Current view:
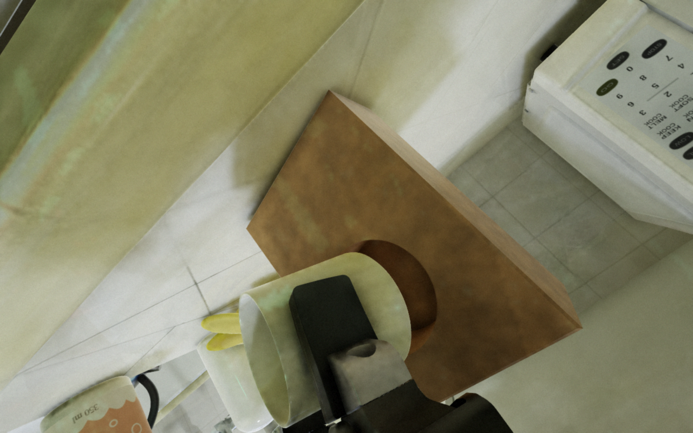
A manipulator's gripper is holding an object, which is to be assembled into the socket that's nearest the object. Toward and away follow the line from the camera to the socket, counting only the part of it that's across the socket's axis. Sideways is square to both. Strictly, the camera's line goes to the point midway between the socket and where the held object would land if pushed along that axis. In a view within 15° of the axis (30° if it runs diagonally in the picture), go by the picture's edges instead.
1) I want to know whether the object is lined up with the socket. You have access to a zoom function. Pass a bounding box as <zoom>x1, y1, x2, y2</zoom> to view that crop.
<zoom>220, 113, 540, 433</zoom>
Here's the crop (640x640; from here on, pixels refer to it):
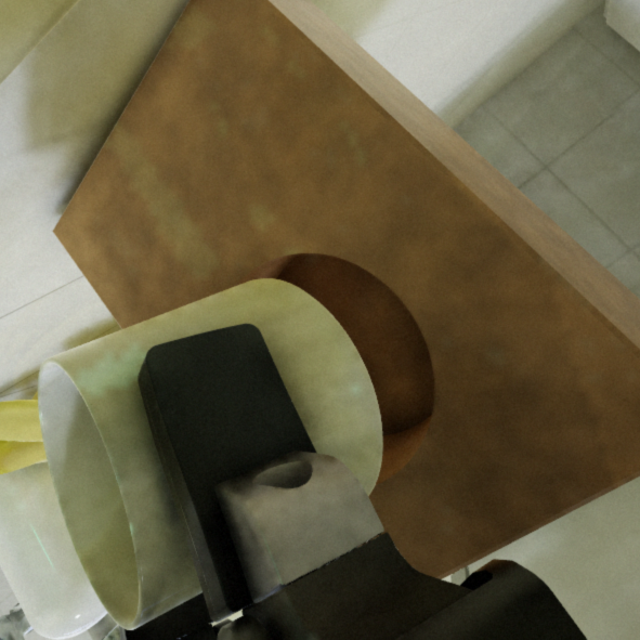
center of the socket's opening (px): (307, 374)
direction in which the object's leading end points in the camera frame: [0.79, -0.19, 0.58]
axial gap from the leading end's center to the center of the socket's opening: 11 mm
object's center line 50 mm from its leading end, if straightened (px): (147, 512)
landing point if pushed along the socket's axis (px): (310, 374)
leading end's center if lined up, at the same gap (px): (286, 390)

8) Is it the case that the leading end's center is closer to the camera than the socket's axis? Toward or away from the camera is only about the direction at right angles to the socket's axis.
yes

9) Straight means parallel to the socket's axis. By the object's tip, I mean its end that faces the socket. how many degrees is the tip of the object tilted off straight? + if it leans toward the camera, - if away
+19°

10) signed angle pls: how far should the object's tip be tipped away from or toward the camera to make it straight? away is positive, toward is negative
+19°
